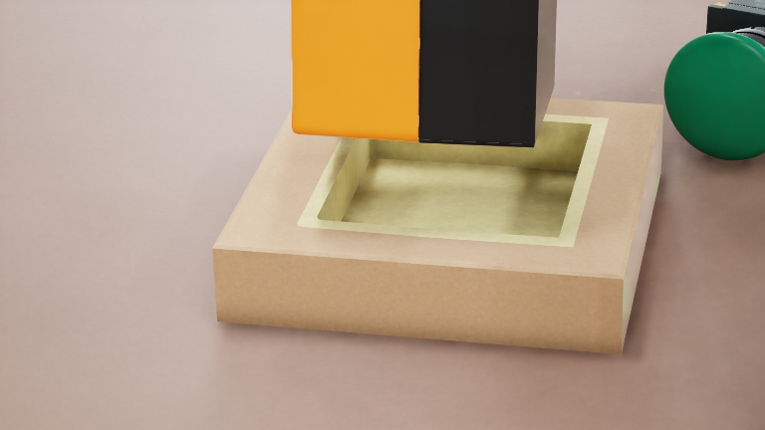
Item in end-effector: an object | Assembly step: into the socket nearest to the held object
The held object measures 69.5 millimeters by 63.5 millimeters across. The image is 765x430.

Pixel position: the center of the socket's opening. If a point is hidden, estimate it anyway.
[458, 170]

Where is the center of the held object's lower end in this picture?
[428, 113]

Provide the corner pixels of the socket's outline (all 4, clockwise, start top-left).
[370, 109], [592, 123], [558, 238], [315, 220]

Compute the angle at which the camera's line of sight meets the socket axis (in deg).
63.8°

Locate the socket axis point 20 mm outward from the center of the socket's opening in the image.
[458, 104]

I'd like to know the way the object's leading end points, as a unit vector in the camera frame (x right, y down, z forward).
[-0.01, 0.96, 0.27]

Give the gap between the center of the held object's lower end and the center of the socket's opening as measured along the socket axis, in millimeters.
18.9 mm

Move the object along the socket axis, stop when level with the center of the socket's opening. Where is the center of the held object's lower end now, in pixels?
[429, 175]

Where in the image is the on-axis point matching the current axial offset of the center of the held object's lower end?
[458, 108]

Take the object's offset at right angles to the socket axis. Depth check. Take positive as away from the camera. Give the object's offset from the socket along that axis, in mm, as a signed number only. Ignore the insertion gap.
-3.1

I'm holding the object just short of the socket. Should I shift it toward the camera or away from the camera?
I should shift it away from the camera.

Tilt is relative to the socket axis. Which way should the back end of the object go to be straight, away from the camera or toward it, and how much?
Toward the camera, 11.4 degrees.

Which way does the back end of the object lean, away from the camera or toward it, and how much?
Away from the camera, 11.4 degrees.

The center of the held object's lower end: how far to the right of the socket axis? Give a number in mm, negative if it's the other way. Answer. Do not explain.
-8.0

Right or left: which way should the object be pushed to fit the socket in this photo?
It should be pushed to the right.

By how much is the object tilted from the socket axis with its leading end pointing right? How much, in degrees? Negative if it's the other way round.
-1.7

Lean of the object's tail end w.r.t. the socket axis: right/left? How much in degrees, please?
right, 1.7°

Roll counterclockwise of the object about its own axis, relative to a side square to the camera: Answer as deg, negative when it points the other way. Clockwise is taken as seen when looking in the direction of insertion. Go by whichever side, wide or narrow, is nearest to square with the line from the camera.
-7.0

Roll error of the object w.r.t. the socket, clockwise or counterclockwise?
counterclockwise
